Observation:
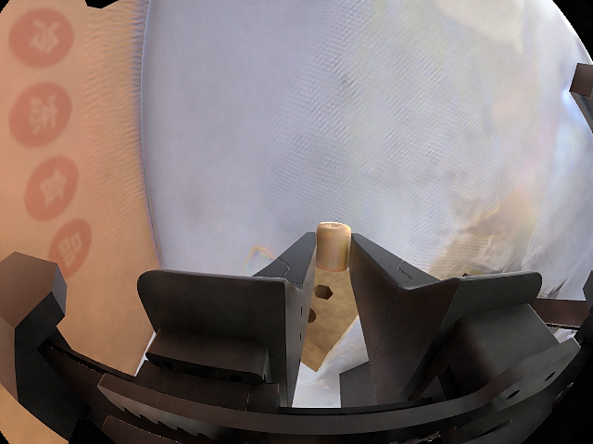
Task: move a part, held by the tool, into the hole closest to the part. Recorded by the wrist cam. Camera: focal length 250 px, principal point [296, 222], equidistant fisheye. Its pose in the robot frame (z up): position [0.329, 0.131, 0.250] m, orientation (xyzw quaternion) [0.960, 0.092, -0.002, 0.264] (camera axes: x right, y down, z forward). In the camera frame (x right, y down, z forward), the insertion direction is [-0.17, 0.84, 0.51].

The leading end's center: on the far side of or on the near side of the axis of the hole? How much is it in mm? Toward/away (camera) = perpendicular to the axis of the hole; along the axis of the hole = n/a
far side, 2.8 mm
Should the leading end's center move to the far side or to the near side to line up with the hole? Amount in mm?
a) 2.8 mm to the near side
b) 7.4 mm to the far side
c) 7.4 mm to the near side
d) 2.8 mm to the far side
a
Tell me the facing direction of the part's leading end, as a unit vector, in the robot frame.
[0.17, -0.97, 0.17]
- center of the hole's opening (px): [301, 312]
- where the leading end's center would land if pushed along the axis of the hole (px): [313, 312]
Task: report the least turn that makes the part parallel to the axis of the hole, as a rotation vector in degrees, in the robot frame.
[10, 0, -10]
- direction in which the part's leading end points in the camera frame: [-0.01, 0.93, 0.36]
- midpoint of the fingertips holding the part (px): [330, 243]
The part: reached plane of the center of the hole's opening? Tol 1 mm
no
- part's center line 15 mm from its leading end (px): [333, 235]
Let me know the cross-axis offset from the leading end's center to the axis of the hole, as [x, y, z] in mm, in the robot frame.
[-7.1, 0.0, 1.2]
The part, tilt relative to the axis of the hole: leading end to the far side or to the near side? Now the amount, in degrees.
near side, 7 degrees
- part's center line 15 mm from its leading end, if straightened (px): [339, 239]
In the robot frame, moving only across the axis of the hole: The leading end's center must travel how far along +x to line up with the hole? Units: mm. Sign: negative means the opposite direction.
-7.1
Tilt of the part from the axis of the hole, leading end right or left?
right
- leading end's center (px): [330, 265]
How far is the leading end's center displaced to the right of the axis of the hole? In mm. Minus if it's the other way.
6.6
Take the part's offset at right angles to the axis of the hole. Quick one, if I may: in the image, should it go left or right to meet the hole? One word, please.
left
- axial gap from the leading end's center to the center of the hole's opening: 35.1 mm
